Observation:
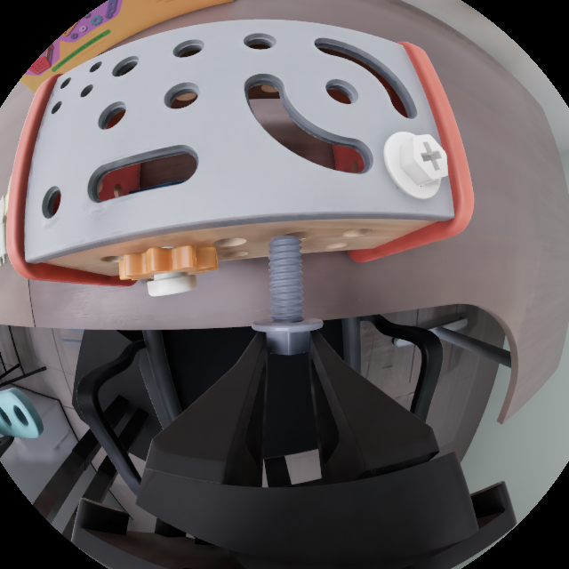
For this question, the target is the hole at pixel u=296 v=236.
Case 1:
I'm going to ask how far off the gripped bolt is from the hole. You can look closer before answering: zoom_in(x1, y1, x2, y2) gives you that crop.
zoom_in(200, 200, 370, 370)
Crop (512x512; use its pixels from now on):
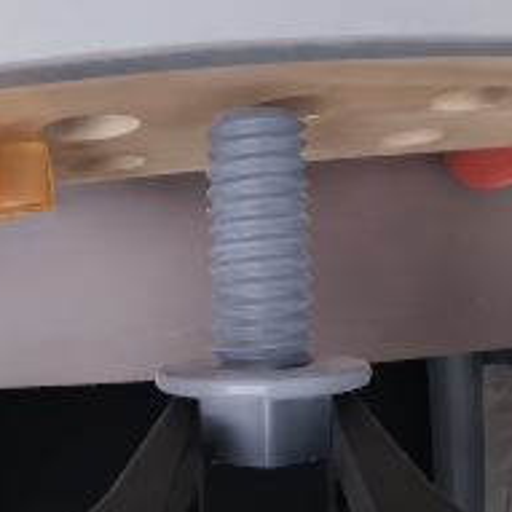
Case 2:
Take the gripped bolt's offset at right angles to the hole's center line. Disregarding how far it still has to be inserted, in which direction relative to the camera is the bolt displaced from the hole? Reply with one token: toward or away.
toward
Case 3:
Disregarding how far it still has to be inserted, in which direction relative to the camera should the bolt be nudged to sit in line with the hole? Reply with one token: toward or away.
away
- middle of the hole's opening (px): (291, 109)
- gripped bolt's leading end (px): (258, 116)
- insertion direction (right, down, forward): [-0.11, -0.99, 0.04]
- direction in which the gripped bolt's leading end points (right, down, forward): [-0.03, -1.00, 0.05]
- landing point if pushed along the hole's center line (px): (256, 96)
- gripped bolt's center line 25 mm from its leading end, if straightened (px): (277, 275)
